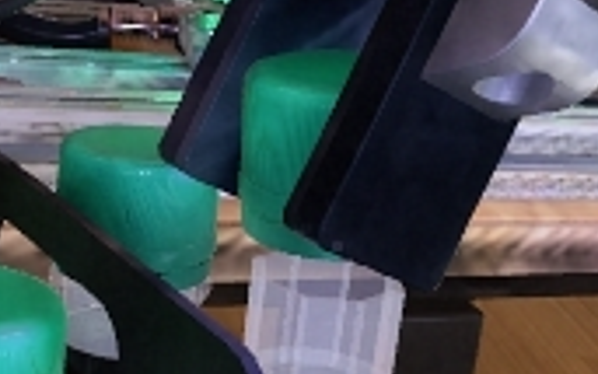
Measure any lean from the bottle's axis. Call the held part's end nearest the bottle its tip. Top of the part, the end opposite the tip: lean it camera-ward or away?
Away

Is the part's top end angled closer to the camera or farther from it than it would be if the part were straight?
It's angled closer to the camera.

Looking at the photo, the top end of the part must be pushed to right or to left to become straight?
right

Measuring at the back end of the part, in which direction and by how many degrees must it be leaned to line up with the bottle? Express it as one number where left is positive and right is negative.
-5°

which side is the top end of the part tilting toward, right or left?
left
